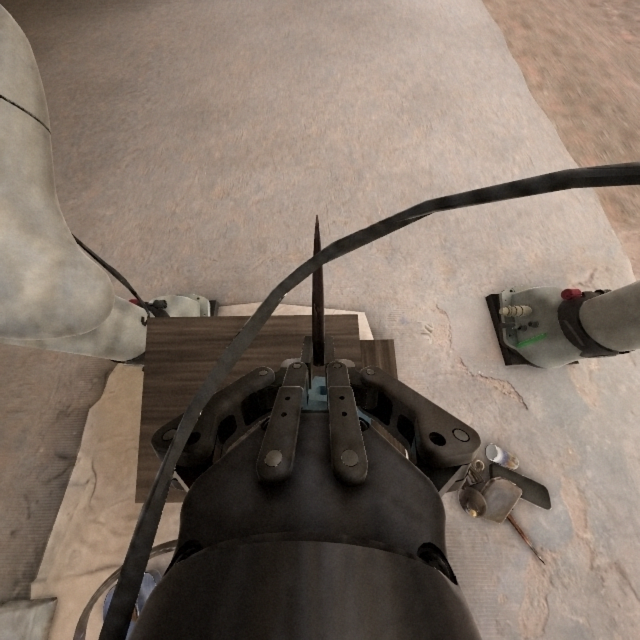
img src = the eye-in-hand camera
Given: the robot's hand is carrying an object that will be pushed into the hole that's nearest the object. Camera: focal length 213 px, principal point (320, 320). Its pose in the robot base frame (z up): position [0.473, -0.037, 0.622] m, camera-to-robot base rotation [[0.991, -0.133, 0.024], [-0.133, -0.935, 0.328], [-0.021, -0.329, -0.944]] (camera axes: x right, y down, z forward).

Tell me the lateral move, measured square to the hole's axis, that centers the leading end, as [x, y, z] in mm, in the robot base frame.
[3.9, 2.1, -4.5]

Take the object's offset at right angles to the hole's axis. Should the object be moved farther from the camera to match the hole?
Yes

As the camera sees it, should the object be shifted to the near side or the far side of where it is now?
the far side

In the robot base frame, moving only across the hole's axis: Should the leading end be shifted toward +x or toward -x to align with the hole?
+x

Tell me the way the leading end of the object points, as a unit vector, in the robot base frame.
[-0.10, -0.67, -0.74]

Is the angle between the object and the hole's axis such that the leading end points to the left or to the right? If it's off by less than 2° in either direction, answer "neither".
neither

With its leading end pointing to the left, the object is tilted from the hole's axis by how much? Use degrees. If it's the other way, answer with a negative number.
1

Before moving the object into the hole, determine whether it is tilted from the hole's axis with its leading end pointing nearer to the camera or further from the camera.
Further

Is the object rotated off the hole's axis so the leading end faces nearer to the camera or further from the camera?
Further

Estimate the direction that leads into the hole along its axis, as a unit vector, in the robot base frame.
[-0.11, -0.86, -0.50]
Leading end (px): (318, 362)
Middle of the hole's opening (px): (323, 390)
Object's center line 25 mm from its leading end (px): (318, 336)
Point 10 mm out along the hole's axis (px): (323, 379)
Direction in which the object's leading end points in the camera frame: [0.01, 0.88, 0.47]

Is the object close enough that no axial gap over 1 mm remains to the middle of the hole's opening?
No
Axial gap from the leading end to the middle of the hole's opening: 26.9 mm
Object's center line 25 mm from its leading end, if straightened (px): (318, 332)
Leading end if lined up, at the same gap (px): (323, 360)
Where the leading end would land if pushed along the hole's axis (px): (319, 393)
